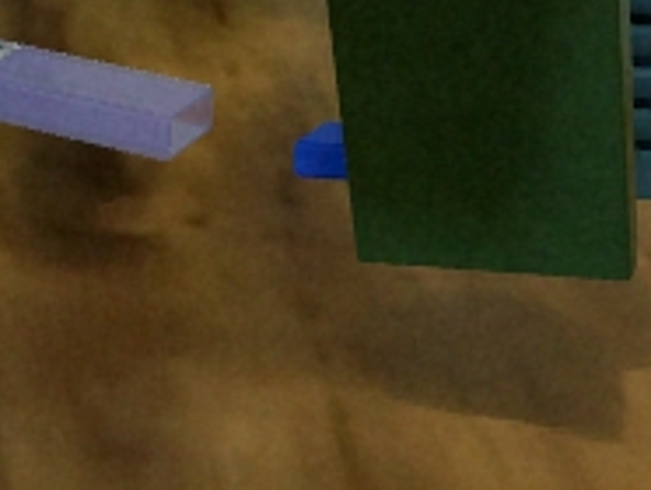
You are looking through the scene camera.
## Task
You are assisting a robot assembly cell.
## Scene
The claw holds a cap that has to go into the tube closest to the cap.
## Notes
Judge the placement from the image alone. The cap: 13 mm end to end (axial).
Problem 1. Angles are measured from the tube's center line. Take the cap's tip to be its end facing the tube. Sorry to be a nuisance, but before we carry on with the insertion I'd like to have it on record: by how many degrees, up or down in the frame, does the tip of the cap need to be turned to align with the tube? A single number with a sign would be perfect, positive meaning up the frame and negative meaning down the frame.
+9°

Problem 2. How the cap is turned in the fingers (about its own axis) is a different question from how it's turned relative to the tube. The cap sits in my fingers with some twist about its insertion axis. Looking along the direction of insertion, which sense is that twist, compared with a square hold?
Clockwise

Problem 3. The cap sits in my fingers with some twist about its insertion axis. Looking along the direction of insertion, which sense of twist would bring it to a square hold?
Counterclockwise

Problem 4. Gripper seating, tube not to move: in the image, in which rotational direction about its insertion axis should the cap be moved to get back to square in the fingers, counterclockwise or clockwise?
Counterclockwise
